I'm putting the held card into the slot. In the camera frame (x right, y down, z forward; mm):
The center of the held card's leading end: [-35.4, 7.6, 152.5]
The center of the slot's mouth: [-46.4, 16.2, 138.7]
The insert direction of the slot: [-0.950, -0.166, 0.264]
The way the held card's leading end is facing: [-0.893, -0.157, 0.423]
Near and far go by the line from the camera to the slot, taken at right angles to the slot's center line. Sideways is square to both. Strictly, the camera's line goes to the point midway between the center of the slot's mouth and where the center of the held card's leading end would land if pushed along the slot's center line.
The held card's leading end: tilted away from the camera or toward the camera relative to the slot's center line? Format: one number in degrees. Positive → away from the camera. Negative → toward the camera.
10

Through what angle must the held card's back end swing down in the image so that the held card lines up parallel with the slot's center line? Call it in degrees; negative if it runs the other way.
-1

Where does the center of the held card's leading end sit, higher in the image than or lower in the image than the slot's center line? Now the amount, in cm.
1.25 cm higher

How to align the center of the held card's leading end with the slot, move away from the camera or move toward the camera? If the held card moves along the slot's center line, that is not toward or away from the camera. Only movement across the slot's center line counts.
toward
